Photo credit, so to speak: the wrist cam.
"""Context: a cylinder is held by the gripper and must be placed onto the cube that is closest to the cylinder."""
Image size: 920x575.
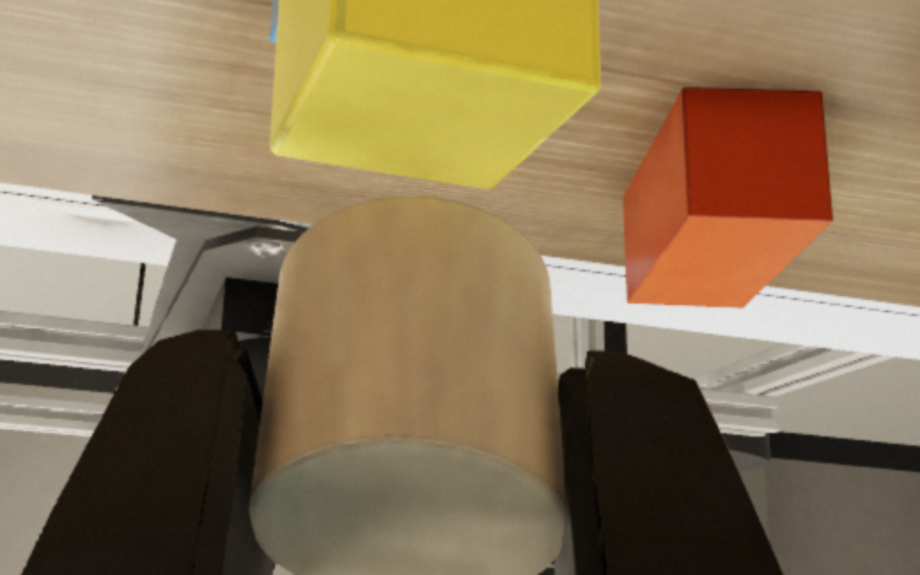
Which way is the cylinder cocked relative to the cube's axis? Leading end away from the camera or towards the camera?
away
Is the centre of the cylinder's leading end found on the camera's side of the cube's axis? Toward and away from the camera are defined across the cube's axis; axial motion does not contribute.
no
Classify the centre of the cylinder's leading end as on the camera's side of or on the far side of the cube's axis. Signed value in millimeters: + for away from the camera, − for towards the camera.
+6.6
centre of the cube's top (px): (422, 125)
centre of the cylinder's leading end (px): (413, 291)
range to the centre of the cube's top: 12.4 cm
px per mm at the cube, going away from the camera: 4.0
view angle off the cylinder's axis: 48°
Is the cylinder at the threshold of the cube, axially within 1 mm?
no
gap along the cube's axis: 17.2 mm
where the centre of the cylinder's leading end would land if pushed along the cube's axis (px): (418, 150)
